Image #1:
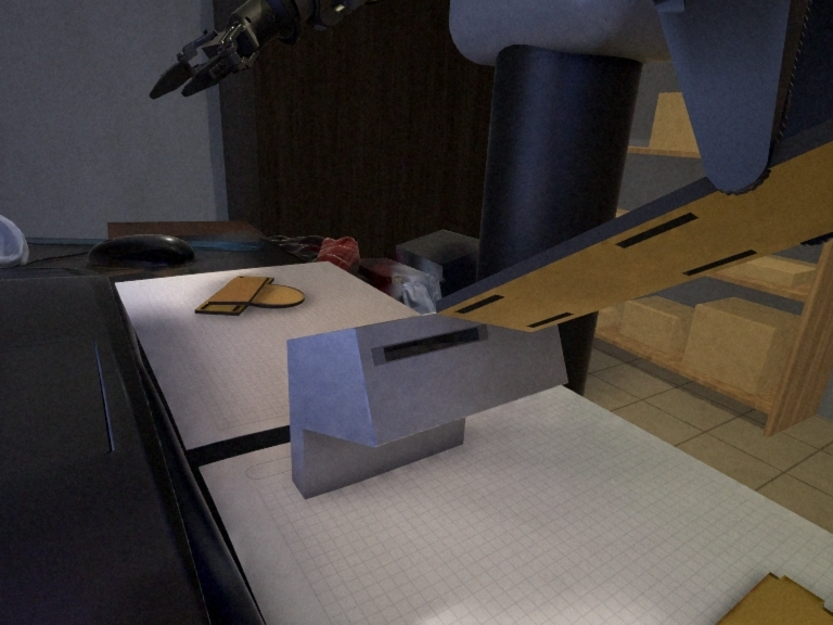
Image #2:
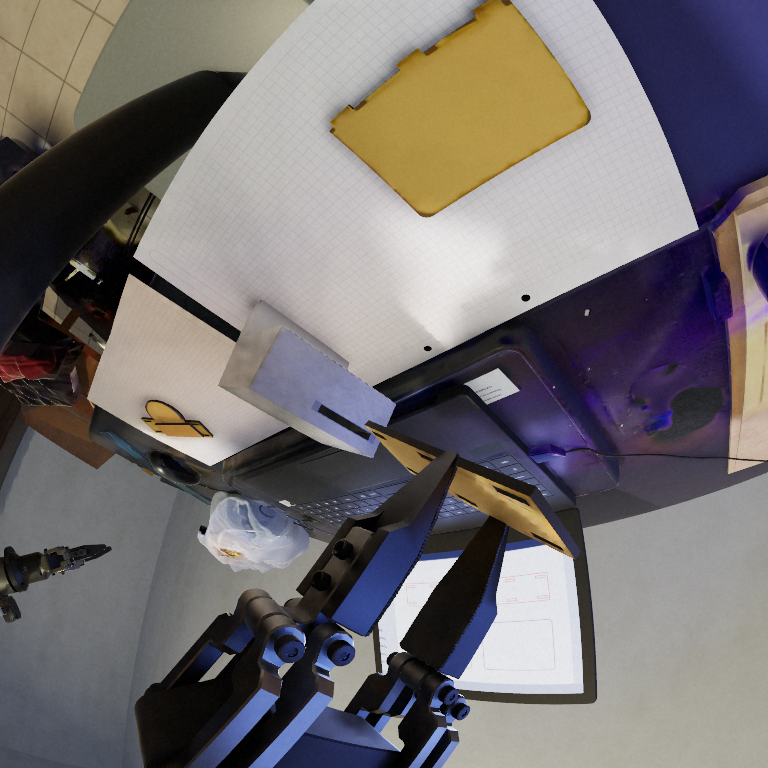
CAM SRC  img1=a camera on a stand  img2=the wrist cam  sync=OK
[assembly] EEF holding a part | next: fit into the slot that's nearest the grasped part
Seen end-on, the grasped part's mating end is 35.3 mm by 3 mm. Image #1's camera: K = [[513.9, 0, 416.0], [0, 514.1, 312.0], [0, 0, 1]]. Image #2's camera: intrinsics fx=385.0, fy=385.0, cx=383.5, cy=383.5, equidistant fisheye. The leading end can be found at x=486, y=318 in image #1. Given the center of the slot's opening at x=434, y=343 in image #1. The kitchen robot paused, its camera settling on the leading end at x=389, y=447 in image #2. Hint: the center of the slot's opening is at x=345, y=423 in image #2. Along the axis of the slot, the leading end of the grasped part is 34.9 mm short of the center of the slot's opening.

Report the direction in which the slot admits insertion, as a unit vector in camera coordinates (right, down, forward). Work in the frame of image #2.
[-0.62, -0.01, 0.79]
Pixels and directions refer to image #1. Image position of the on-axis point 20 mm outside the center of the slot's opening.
x=472, y=340
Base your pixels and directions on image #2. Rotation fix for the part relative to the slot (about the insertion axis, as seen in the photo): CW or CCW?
CCW
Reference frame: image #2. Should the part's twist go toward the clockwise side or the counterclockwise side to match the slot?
counterclockwise
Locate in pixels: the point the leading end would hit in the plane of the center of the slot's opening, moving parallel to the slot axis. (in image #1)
x=414, y=328
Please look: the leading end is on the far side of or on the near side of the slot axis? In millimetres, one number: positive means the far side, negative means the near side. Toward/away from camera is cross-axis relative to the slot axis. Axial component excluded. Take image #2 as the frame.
4.4
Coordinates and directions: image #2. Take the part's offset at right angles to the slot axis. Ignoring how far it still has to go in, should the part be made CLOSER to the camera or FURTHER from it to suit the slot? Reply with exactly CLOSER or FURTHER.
CLOSER
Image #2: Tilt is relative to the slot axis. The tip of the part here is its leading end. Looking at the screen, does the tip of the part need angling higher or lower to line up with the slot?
Lower
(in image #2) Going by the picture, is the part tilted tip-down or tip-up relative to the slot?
tip-up
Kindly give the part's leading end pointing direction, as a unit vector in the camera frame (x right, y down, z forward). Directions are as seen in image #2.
[-0.42, -0.07, 0.90]
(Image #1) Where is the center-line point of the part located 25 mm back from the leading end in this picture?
x=568, y=287
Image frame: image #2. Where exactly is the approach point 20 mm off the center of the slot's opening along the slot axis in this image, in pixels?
x=367, y=427
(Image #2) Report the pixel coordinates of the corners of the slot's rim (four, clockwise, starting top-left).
x=321, y=404, x=371, y=433, x=368, y=440, x=317, y=411
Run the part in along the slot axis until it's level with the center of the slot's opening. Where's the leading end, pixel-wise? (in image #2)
x=349, y=437
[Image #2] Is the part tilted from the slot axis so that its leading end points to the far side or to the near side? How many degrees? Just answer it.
12° to the far side
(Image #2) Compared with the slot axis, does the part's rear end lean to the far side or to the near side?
near side
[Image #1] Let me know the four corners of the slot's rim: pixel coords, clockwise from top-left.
x=383, y=347, x=477, y=327, x=479, y=340, x=385, y=362
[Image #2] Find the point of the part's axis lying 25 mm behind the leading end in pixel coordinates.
x=415, y=460
